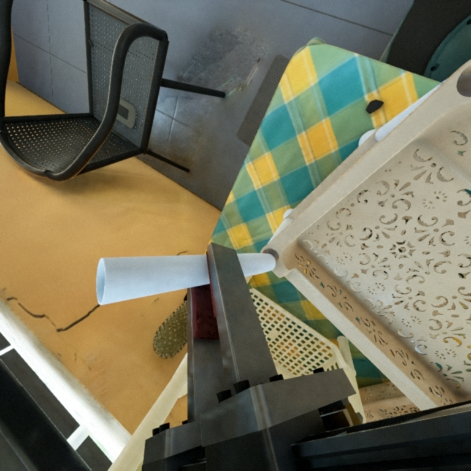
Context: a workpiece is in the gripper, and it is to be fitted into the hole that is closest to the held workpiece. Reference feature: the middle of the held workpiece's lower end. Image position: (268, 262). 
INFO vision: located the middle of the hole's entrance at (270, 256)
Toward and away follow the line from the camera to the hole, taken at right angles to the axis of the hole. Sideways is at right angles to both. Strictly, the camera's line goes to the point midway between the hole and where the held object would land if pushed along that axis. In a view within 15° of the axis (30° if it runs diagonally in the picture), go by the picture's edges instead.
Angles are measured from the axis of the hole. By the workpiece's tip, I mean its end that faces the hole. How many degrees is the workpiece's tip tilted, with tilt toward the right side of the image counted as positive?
27°
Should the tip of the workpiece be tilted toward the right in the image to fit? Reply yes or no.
no
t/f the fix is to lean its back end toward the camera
false
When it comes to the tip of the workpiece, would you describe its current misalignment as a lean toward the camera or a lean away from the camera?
Away
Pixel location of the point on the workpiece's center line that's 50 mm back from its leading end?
(228, 266)
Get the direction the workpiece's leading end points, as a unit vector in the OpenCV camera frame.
[0.69, 0.05, 0.72]
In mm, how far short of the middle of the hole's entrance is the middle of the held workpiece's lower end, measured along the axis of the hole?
8 mm
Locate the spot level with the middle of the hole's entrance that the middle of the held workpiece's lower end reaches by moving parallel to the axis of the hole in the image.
(270, 258)
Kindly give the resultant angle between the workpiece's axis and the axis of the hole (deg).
28°
